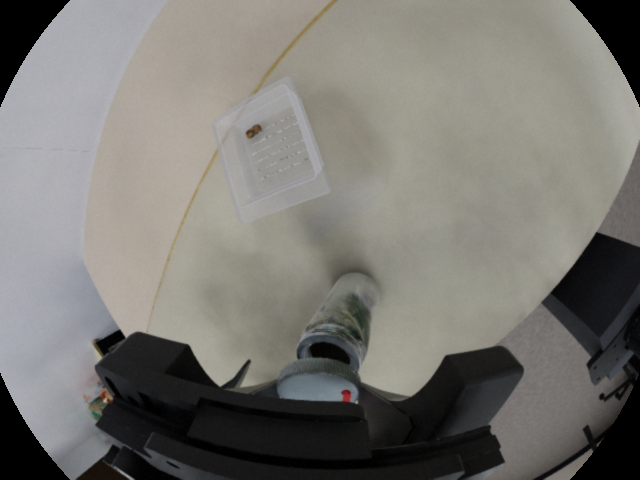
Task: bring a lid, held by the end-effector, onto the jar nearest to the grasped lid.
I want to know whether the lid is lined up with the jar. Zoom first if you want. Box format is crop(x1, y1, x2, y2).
crop(250, 290, 380, 420)
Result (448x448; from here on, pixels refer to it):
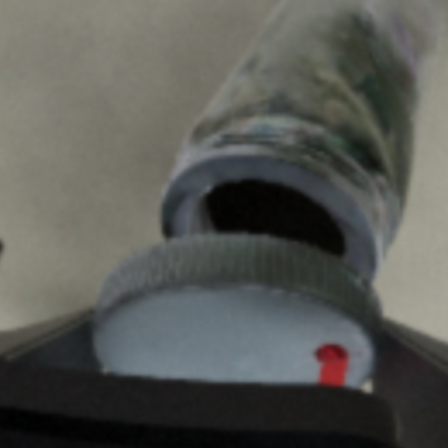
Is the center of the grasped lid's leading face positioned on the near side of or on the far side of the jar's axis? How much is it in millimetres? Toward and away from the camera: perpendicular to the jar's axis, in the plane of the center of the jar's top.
far side, 5.7 mm
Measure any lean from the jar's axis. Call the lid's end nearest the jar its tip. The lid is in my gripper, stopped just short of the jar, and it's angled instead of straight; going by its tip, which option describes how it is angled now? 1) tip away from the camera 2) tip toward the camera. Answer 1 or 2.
2
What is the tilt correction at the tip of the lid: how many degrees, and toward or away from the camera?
6° away from the camera
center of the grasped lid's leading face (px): [238, 315]
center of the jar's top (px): [265, 245]
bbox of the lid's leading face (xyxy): [98, 230, 381, 379]
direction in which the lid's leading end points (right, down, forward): [0.05, -0.39, 0.92]
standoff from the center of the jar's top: 15.0 mm
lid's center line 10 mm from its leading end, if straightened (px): [221, 352]
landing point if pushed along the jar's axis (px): [262, 265]
